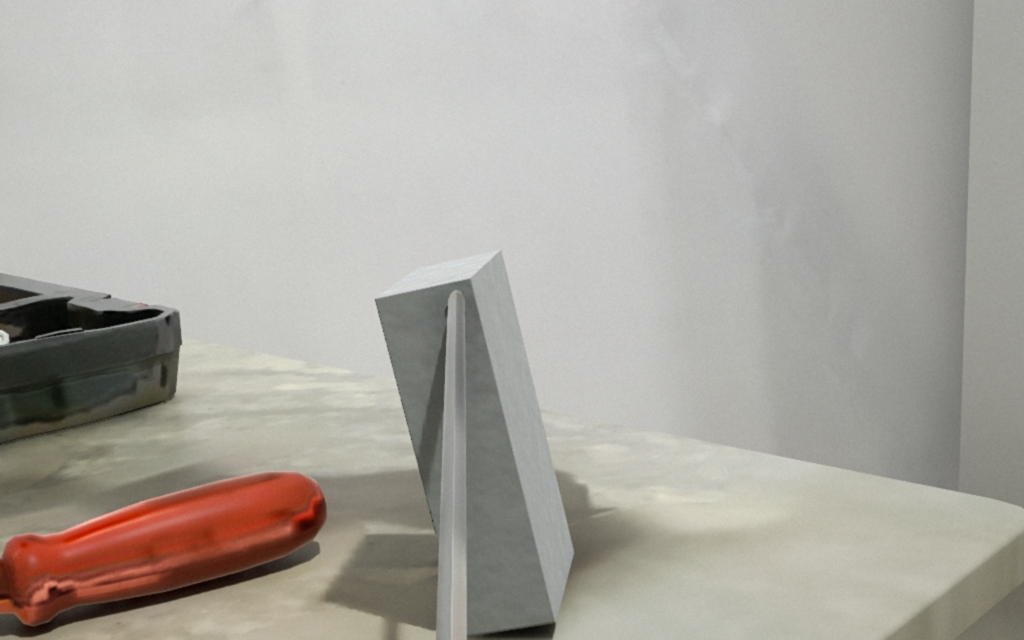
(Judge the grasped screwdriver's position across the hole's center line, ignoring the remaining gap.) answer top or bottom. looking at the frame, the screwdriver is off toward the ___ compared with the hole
top

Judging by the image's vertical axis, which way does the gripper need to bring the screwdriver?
Down

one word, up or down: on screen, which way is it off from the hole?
up

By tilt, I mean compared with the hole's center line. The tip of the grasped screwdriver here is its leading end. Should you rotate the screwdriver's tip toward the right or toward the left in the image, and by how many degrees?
Toward the right, 11°

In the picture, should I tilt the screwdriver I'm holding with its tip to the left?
No

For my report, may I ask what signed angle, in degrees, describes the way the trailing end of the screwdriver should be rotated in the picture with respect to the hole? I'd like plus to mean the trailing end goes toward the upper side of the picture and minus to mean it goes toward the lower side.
+8°

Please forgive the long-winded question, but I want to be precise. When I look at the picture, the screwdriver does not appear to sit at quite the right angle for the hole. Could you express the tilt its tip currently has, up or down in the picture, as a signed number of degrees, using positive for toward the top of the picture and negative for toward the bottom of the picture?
+8°
